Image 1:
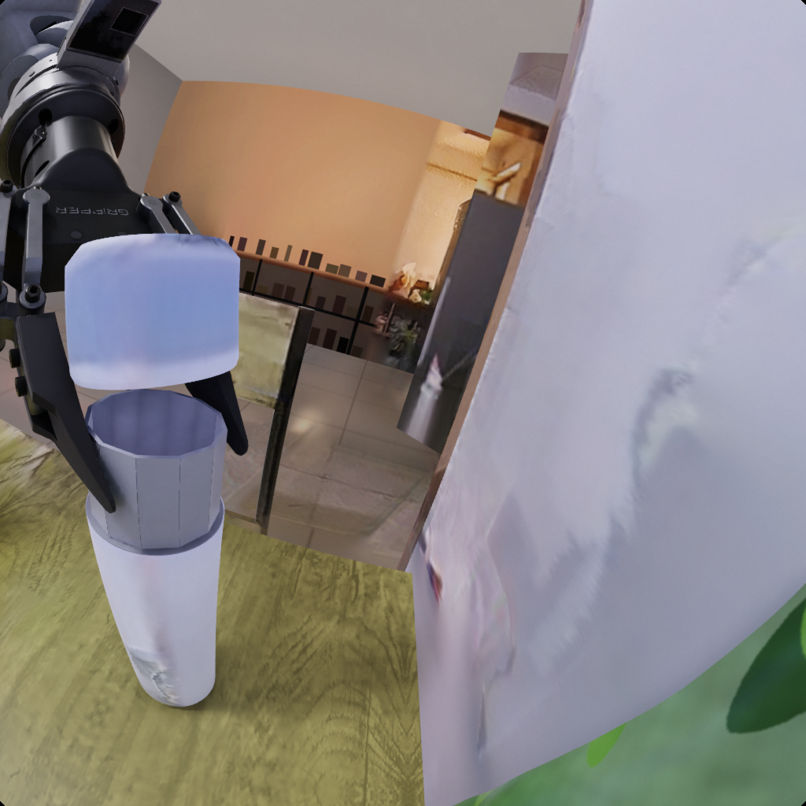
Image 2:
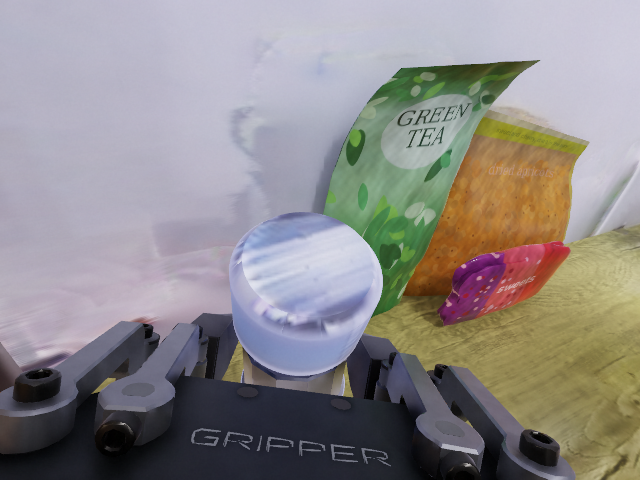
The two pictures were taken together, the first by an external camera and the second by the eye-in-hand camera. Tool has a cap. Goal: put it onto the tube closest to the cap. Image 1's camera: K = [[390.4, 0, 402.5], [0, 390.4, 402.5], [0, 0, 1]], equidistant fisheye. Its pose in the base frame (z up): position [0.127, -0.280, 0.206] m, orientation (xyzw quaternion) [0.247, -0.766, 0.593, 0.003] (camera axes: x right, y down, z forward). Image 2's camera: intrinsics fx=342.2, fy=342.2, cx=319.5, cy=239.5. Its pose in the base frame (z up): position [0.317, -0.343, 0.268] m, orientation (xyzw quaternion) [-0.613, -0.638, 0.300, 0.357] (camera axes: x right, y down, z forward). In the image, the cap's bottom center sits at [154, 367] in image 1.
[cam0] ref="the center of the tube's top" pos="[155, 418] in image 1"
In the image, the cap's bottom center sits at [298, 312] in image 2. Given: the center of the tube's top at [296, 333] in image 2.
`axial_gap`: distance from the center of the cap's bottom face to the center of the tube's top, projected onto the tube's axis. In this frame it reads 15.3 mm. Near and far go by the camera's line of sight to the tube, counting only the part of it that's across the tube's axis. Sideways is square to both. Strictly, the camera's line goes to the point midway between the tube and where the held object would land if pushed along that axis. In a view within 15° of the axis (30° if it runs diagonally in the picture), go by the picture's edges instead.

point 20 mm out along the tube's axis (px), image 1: [160, 354]
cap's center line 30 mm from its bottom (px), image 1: [152, 262]
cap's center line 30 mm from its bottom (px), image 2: [308, 267]
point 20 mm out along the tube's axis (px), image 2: [299, 300]
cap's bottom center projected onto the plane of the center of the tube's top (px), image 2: [297, 338]
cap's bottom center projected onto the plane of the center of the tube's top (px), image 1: [151, 415]
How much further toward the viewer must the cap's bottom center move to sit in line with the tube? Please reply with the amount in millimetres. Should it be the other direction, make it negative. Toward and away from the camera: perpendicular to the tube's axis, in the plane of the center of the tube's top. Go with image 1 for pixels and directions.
1.7
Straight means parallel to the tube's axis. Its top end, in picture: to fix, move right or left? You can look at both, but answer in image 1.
right
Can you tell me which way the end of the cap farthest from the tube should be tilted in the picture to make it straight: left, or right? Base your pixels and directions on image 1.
Right
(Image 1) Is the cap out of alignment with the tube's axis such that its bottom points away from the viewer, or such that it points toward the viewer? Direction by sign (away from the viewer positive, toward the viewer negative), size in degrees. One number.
-9
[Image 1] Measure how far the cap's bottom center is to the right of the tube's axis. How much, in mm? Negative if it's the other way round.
-1.4
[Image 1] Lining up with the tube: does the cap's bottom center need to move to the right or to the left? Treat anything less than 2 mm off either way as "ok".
ok
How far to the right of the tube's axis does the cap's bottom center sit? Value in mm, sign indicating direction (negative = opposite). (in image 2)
0.3
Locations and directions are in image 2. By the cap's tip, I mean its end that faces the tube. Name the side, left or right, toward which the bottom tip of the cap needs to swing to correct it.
right
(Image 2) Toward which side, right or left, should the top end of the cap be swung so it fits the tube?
left
